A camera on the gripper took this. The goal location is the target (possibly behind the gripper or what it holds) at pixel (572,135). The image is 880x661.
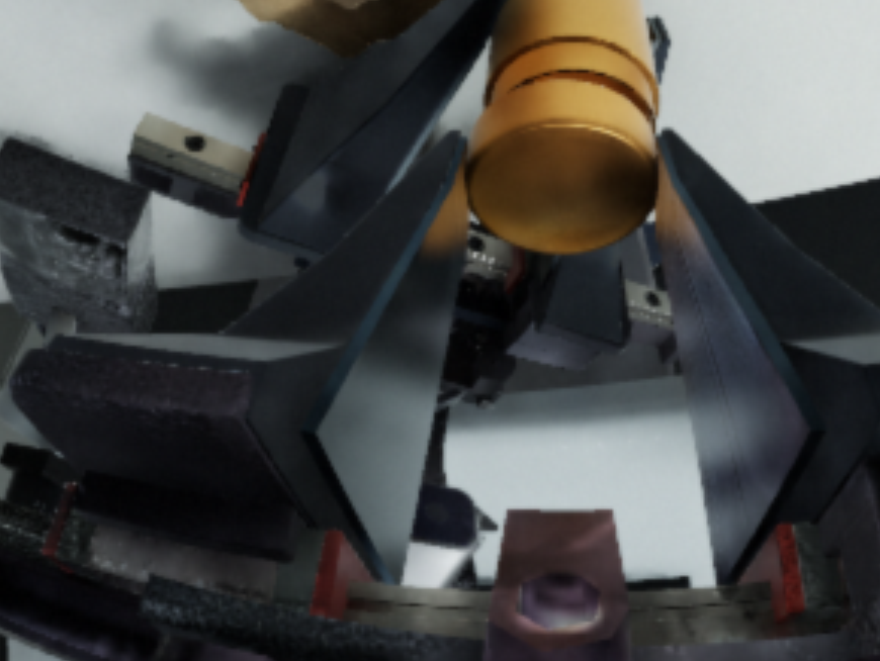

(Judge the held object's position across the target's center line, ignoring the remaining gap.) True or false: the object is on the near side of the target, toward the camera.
False
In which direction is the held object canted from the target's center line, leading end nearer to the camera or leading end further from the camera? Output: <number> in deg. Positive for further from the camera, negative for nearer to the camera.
1.8
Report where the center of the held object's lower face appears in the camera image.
(561, 153)
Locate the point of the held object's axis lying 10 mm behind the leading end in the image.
(562, 194)
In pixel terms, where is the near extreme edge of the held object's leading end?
(560, 78)
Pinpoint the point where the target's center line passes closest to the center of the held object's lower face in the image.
(572, 147)
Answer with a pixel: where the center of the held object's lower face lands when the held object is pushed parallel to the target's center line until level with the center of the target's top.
(561, 141)
